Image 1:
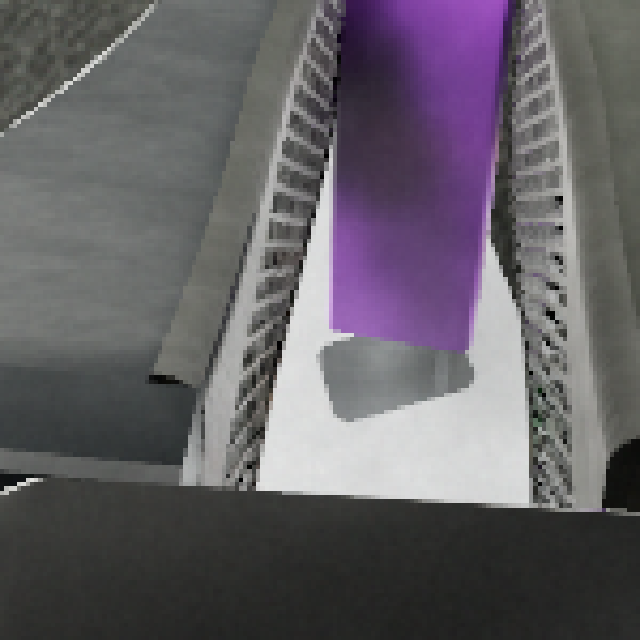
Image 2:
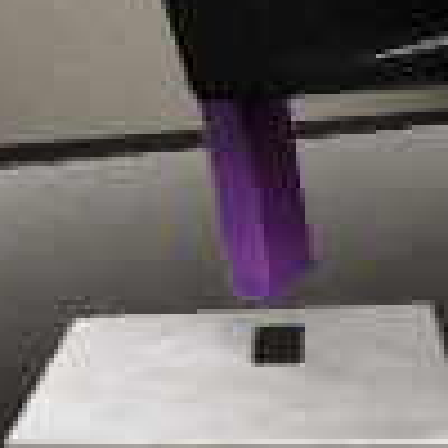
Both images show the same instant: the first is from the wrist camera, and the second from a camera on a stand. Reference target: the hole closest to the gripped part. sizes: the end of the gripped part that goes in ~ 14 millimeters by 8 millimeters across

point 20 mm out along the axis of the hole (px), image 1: (405, 256)
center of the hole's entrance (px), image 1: (396, 366)
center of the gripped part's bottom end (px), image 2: (274, 285)
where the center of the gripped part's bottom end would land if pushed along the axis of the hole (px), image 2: (279, 343)
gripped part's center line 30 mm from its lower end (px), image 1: (420, 100)
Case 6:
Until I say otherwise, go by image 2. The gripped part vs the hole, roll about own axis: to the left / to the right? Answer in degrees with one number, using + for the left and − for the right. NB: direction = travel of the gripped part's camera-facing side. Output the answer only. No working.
27
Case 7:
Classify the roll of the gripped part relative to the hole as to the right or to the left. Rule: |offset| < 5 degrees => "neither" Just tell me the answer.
left
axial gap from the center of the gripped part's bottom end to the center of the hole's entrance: 10.8 mm
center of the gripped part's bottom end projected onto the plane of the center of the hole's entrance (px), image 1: (399, 368)
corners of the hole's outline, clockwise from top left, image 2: (254, 325), (304, 323), (302, 364), (248, 366)
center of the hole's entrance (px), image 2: (277, 344)
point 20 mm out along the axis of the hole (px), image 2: (268, 233)
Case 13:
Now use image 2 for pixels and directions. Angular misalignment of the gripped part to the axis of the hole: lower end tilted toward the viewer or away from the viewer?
toward
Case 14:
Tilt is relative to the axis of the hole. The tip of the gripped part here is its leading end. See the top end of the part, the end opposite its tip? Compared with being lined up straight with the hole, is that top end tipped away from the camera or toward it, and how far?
Away from the camera, 2 degrees.
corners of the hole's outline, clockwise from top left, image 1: (313, 347), (451, 309), (479, 385), (336, 426)
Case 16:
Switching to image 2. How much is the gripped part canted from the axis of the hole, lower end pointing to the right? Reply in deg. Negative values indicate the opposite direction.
4
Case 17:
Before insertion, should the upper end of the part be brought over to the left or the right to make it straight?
right
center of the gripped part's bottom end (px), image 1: (404, 311)
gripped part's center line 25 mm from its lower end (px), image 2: (250, 137)
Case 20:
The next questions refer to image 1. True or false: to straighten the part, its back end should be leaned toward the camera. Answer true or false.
true
